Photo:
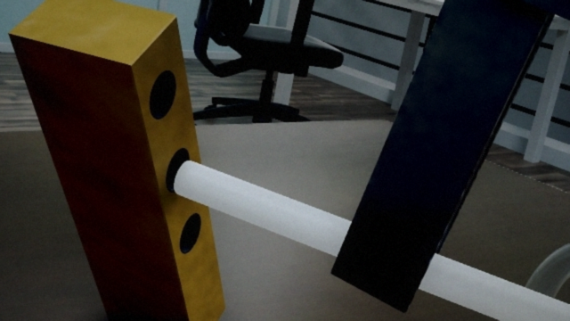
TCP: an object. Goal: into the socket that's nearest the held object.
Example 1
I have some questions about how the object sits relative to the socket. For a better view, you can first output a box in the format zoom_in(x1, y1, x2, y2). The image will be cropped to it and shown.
zoom_in(140, 100, 310, 270)
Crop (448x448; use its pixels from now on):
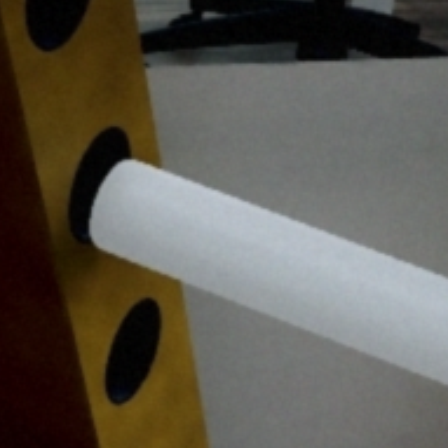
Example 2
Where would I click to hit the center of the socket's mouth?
(100, 185)
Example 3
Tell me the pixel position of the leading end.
(111, 202)
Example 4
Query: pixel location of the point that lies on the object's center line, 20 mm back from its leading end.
(258, 258)
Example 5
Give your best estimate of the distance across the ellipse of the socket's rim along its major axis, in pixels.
111
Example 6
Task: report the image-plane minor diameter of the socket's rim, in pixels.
49
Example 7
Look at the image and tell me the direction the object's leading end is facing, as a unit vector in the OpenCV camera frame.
[-0.90, -0.32, 0.30]
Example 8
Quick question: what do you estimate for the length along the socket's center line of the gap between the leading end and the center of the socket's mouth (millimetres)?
1.9
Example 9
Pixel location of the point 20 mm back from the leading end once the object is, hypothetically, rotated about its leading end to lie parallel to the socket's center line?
(260, 247)
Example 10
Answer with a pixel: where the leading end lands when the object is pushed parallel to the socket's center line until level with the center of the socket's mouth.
(98, 198)
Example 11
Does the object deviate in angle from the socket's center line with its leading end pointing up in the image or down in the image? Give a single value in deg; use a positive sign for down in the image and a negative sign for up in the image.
-4
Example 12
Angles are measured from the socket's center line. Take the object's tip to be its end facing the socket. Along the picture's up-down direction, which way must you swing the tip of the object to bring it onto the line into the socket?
Downward
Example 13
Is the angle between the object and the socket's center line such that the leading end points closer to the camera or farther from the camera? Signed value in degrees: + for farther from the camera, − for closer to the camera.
-1
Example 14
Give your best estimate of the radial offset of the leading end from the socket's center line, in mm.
1.6
